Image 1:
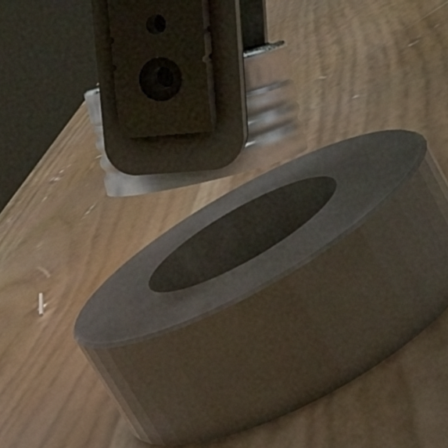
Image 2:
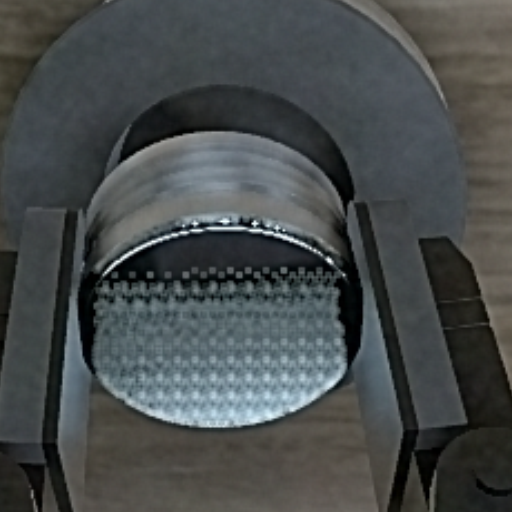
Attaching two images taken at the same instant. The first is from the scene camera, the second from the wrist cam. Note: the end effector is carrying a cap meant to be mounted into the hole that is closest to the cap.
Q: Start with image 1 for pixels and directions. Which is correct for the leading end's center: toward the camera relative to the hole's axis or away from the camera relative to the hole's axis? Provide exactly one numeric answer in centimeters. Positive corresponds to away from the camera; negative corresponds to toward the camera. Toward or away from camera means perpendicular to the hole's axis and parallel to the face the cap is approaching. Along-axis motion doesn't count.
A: 0.0

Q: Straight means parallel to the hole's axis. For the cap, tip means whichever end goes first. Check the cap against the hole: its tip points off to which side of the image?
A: Left

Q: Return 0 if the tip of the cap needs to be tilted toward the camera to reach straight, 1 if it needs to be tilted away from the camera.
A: 1

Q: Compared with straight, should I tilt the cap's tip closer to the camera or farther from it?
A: Farther from the camera.

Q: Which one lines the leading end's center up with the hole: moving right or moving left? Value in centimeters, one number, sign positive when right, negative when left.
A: 0.0
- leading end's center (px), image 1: (206, 170)
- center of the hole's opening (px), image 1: (240, 233)
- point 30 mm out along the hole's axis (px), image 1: (155, 85)
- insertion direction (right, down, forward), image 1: [0.52, 0.82, 0.25]
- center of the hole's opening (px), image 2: (227, 207)
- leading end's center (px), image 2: (215, 241)
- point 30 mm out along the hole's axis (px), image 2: (200, 292)
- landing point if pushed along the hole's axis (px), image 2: (226, 209)
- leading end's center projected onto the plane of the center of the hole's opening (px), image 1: (241, 233)

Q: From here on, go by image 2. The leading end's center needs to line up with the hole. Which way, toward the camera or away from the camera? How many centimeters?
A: 0.0 cm
